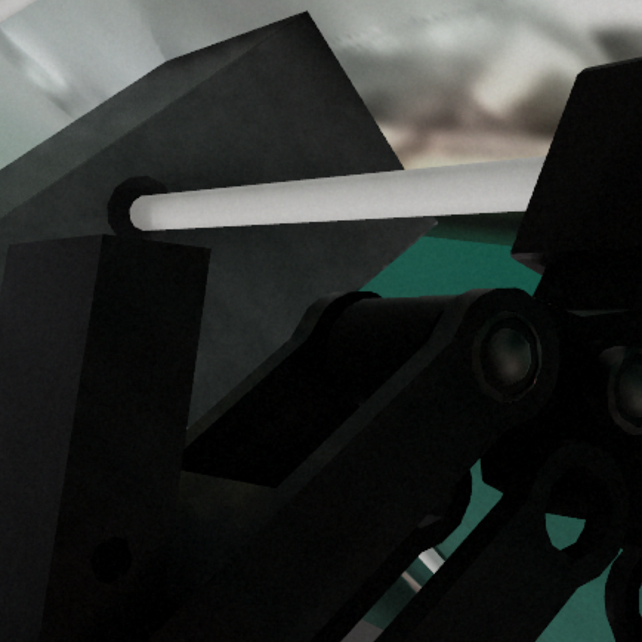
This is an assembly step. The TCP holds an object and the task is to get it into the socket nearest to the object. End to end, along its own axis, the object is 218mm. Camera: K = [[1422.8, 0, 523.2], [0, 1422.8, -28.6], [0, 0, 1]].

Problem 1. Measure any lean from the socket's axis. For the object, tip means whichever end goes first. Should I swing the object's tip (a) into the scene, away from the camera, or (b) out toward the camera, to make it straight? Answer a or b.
a

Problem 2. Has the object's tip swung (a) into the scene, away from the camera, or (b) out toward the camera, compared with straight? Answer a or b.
b
